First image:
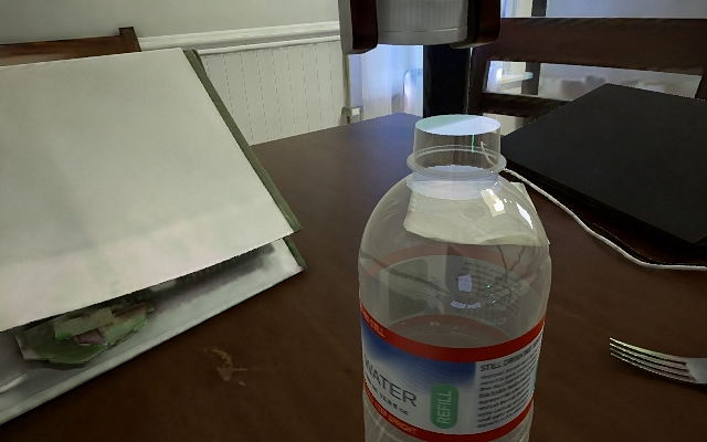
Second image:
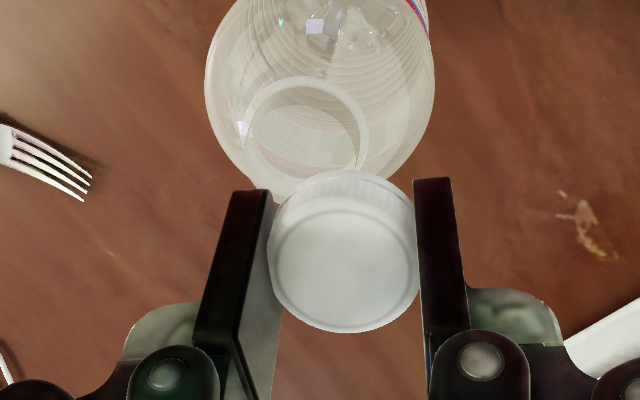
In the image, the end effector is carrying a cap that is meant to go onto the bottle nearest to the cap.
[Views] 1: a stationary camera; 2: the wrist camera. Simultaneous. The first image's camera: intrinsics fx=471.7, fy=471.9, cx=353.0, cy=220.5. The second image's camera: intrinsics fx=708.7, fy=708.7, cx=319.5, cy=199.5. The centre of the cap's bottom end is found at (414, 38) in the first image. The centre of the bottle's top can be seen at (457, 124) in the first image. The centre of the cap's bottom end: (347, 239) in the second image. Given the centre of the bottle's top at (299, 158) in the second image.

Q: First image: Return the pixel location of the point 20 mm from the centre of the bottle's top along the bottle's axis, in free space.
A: (460, 52)
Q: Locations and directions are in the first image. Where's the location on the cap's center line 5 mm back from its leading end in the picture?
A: (415, 19)
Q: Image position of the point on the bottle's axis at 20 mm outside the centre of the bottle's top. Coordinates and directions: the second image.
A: (286, 202)
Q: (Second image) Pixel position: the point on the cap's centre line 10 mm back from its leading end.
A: (343, 266)
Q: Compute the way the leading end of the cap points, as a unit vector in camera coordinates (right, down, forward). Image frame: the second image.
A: [0.11, -0.43, 0.90]
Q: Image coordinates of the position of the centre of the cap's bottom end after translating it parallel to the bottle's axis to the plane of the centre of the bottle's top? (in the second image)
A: (353, 183)
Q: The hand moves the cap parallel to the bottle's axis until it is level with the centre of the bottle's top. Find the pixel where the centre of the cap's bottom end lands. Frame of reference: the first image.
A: (414, 122)
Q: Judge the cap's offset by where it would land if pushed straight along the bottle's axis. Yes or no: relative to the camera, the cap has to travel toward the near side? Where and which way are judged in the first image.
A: Yes
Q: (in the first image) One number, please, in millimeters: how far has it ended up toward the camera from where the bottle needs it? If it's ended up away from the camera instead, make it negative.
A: -2.9 mm
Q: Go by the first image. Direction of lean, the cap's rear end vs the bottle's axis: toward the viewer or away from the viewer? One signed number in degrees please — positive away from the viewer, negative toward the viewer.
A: -2
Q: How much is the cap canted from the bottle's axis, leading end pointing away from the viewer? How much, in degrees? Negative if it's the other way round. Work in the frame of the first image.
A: +2
